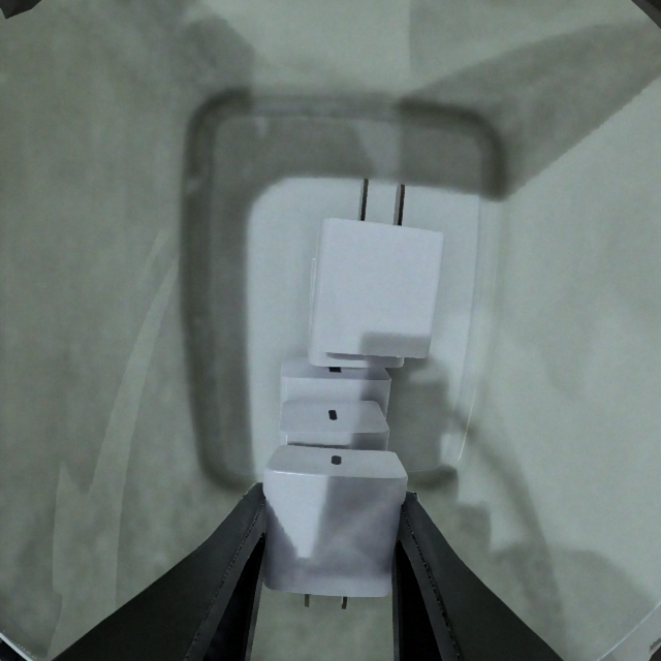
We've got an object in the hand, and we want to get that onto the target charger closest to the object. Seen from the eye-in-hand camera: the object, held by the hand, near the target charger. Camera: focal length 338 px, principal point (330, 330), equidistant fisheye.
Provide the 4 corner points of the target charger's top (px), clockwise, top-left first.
(280, 432), (389, 431), (376, 516), (283, 518)

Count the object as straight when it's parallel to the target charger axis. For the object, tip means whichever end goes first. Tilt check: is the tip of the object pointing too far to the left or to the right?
right

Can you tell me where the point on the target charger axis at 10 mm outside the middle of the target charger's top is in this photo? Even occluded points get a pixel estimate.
(335, 497)

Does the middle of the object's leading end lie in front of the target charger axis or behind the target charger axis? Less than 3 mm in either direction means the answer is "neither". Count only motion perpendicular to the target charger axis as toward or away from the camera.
neither

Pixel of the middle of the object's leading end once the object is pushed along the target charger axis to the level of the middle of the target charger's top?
(330, 480)

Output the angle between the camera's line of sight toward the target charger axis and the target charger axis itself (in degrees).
40°

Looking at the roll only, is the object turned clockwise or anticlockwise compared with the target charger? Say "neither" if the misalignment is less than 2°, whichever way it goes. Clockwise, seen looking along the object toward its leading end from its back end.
neither

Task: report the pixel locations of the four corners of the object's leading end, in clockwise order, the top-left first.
(280, 443), (393, 450), (380, 554), (277, 547)

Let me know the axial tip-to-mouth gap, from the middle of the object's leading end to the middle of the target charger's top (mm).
13 mm

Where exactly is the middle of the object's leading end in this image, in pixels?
(333, 504)

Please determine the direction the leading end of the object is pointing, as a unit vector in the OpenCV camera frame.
[0.03, 0.06, 1.00]

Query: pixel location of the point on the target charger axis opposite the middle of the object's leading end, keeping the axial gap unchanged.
(336, 503)

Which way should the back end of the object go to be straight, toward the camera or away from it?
Away from the camera, by 18°.

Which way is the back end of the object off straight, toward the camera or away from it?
Toward the camera, by 18°.

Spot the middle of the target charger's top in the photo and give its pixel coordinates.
(333, 479)
